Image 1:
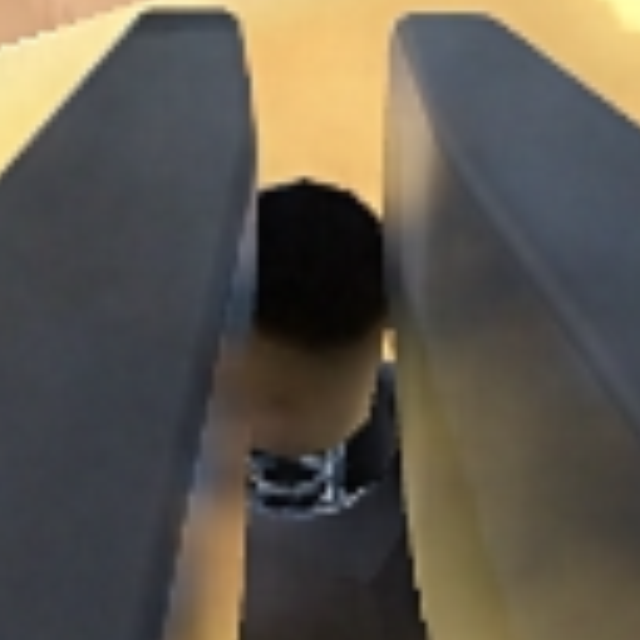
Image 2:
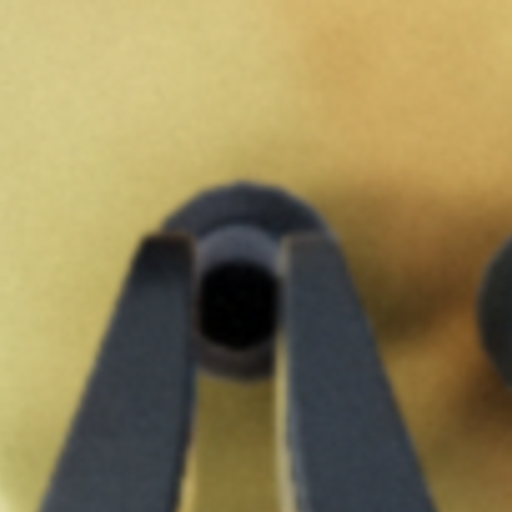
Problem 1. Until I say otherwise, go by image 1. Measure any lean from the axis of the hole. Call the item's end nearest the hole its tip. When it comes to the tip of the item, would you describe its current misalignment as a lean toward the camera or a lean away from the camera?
Away
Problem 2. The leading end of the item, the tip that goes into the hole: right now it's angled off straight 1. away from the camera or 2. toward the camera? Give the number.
1
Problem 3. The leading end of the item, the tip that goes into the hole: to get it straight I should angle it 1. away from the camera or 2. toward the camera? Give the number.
2
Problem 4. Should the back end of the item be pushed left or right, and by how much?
Left, 5°
